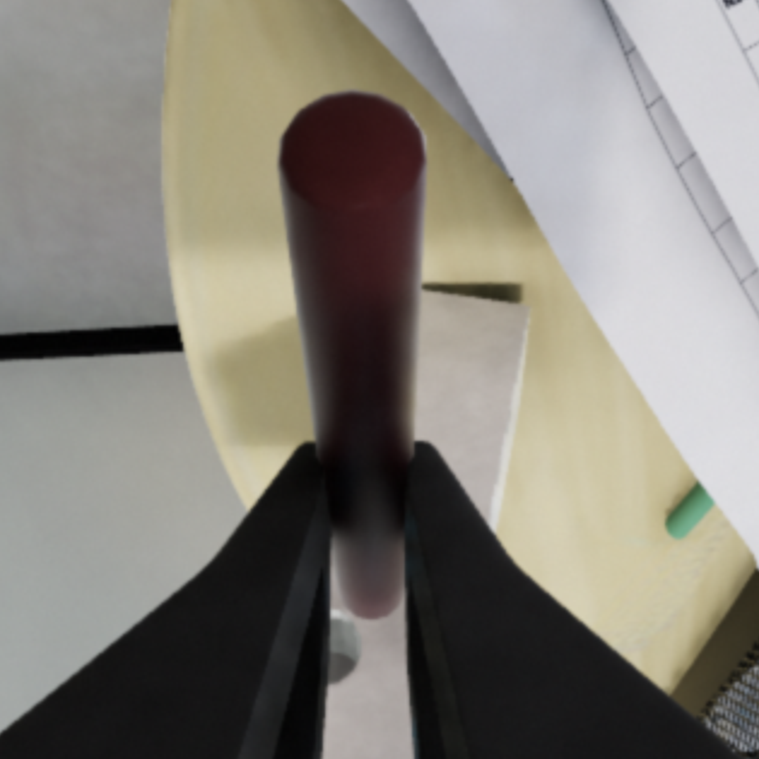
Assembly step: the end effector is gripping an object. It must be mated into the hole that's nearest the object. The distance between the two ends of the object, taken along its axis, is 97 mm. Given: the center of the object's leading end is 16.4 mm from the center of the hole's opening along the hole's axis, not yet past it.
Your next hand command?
Swing the object's rear end 9° farther from the camera, pivoting on its leading end. Shift the object 9 mm left and 2 mm closer to the camera. Then slide it straight in.
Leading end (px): (371, 586)
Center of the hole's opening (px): (322, 646)
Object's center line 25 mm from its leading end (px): (369, 526)
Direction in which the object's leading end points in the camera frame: [0.01, 0.57, 0.82]
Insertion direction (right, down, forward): [0.03, 0.69, 0.72]
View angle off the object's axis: 18°
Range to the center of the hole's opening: 16.9 cm
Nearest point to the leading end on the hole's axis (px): (313, 602)
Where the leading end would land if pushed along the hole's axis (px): (375, 630)
